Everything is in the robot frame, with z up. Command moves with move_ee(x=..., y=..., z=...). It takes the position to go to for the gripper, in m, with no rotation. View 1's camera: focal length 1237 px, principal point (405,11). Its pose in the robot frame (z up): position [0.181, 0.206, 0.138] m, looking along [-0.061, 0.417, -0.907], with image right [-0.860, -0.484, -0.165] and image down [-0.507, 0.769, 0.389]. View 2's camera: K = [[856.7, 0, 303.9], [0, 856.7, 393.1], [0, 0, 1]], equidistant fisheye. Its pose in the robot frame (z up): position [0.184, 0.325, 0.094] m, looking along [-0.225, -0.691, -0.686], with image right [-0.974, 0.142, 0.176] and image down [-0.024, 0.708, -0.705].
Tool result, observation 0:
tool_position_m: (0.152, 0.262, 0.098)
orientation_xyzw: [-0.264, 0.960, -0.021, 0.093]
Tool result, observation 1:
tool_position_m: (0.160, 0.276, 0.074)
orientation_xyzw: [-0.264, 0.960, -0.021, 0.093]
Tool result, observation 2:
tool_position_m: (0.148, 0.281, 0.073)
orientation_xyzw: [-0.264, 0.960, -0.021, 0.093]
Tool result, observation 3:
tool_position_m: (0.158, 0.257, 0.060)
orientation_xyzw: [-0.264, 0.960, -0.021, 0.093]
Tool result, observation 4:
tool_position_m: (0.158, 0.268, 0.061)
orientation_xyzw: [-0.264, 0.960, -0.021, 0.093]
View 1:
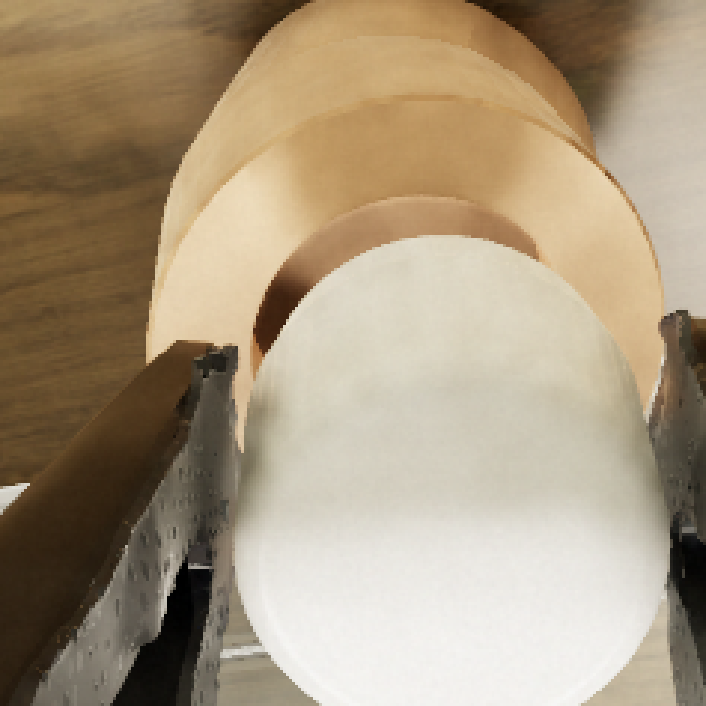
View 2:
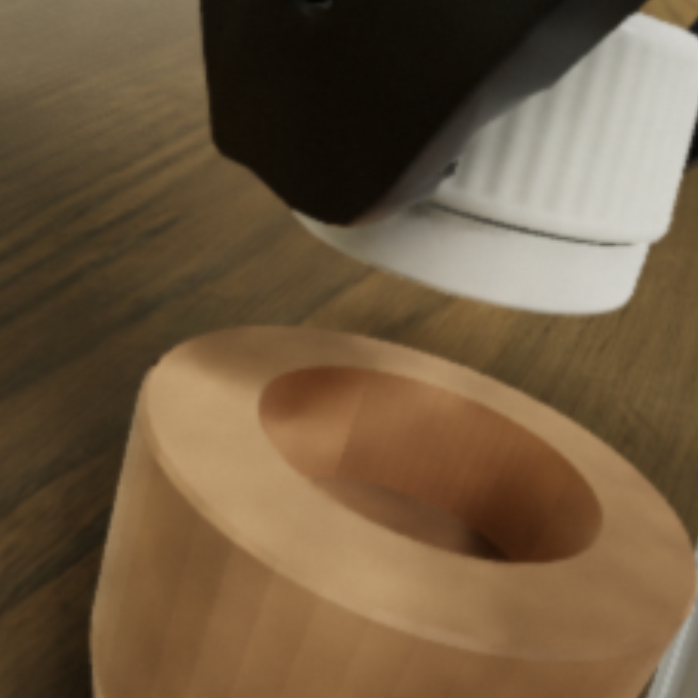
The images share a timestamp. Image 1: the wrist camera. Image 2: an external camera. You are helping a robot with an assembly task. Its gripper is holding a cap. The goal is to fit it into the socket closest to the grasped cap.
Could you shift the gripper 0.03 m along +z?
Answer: move_ee(x=0.158, y=0.268, z=0.091)

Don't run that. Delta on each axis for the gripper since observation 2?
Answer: (0.010, -0.013, -0.012)

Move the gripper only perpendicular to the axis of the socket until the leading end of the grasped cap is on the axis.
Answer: move_ee(x=0.155, y=0.272, z=0.062)

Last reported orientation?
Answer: [-0.264, 0.960, -0.021, 0.093]
